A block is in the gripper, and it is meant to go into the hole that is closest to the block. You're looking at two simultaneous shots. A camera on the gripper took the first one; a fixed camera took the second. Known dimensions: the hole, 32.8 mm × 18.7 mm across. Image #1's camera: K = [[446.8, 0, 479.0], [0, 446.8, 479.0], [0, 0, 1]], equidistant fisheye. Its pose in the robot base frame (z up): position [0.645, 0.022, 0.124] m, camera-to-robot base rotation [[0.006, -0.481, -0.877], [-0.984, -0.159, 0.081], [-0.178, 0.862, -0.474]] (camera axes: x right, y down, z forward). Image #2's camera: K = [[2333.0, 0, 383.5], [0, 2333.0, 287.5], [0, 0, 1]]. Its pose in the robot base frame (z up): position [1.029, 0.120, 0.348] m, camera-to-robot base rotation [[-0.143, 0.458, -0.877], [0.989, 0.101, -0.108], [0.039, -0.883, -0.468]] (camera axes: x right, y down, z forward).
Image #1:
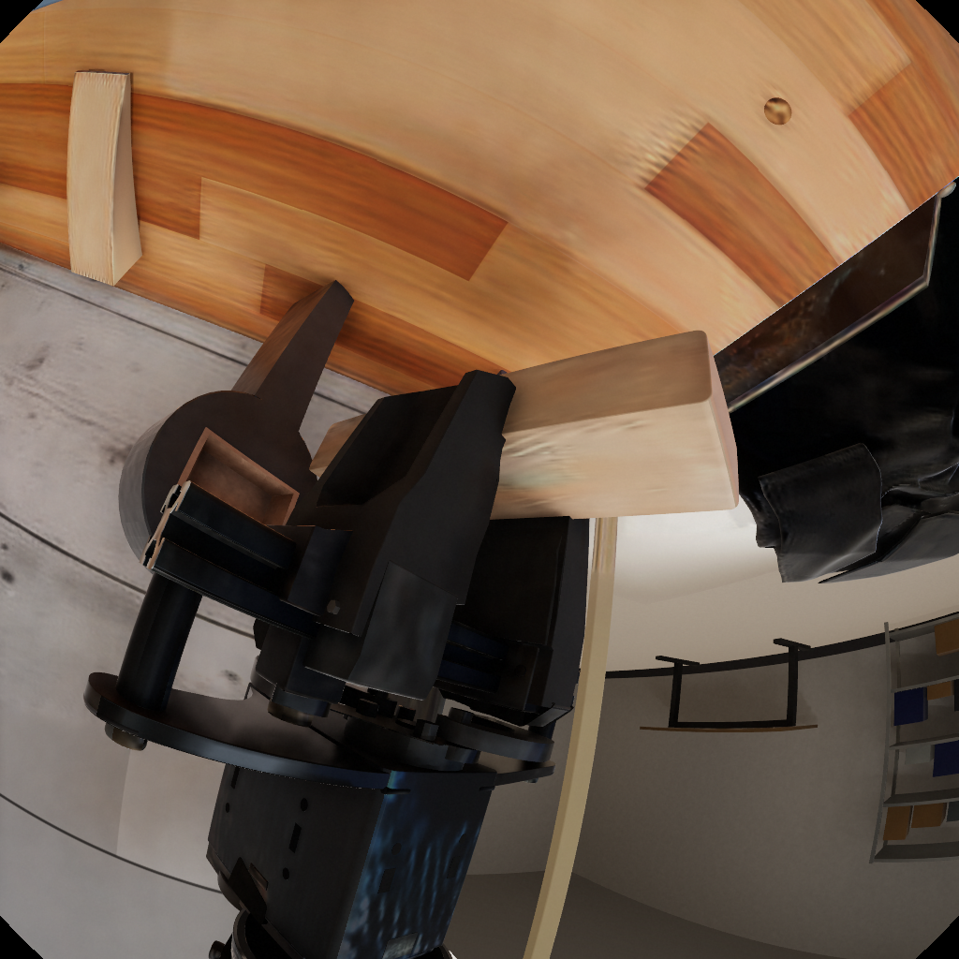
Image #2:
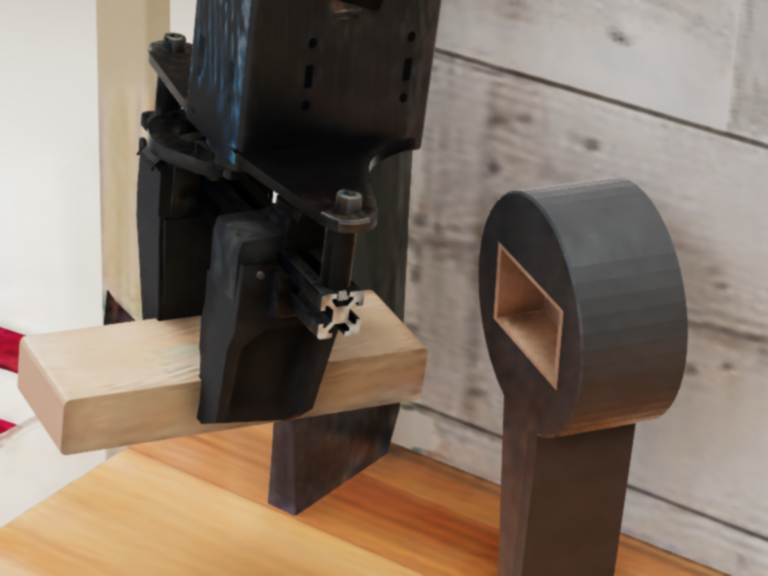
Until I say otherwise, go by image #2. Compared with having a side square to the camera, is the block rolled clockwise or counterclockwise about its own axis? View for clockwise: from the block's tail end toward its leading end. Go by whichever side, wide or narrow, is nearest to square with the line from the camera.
Clockwise
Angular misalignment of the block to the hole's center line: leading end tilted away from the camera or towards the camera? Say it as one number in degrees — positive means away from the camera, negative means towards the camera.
7.5
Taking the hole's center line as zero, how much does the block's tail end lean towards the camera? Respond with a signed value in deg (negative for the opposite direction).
7.5
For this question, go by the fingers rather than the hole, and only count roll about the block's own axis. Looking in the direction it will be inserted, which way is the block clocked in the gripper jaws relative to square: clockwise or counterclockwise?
Clockwise
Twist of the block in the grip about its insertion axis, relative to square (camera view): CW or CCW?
CW
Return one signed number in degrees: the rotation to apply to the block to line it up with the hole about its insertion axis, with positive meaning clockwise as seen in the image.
-2.5
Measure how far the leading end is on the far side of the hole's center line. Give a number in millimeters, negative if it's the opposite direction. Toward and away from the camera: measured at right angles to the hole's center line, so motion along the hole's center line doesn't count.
22.4
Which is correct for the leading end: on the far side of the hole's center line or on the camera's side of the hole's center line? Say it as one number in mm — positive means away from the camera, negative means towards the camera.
22.4
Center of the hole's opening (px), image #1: (240, 494)
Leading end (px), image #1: (357, 476)
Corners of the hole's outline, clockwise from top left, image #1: (209, 433), (294, 493), (273, 550), (179, 495)
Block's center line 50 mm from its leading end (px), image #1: (513, 452)
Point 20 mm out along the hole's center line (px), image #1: (280, 488)
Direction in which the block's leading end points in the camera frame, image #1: [-0.79, 0.09, 0.61]
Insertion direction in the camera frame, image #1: [-0.86, 0.10, 0.50]
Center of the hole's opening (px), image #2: (527, 314)
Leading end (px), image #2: (398, 343)
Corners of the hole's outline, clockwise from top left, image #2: (501, 248), (559, 311), (553, 382), (496, 317)
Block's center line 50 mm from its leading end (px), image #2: (207, 372)
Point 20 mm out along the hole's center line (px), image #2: (448, 326)
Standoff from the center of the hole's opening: 24.8 mm
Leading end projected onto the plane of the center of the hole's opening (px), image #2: (492, 328)
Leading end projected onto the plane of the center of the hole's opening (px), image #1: (302, 484)
